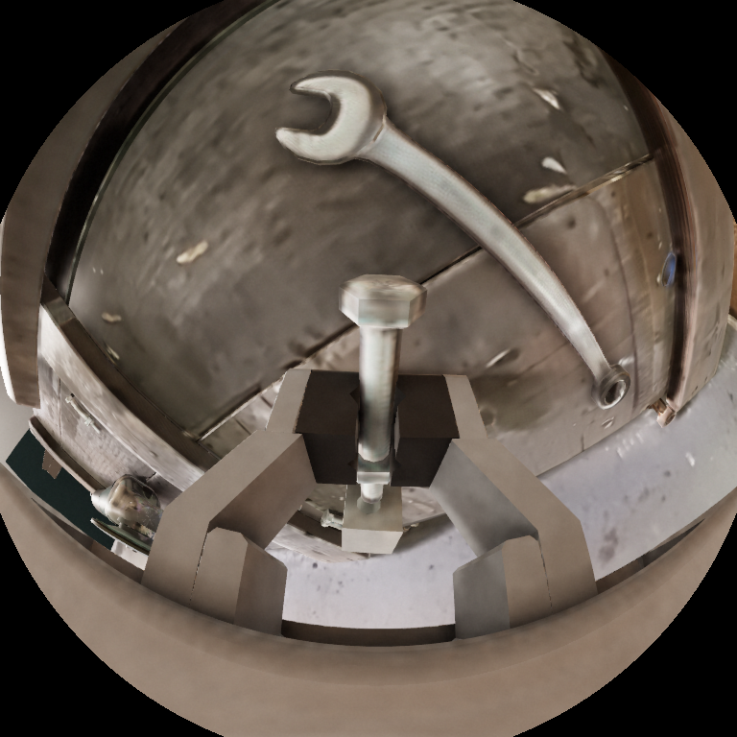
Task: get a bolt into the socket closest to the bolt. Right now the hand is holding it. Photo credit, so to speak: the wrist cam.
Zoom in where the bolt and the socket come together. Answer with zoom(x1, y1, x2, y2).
zoom(310, 440, 410, 540)
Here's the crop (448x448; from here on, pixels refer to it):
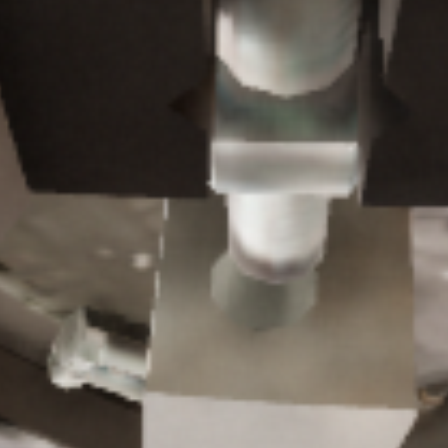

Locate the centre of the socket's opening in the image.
(264, 284)

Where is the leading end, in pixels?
(275, 249)

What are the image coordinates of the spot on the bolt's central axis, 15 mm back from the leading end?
(282, 123)

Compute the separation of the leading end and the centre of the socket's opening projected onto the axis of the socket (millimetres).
3.6

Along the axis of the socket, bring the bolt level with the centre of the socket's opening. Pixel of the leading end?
(271, 273)

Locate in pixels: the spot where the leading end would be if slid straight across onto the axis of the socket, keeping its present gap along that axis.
(268, 260)

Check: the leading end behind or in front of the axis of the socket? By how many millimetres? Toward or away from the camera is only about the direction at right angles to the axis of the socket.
0.9 mm behind

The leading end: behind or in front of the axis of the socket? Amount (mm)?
0.9 mm behind

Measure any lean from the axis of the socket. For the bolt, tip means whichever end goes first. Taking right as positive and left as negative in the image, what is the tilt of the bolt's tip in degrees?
4°

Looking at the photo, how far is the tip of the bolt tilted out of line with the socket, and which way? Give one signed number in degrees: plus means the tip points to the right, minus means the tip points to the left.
4°

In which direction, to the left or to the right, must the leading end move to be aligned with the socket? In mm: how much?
0.3 mm left
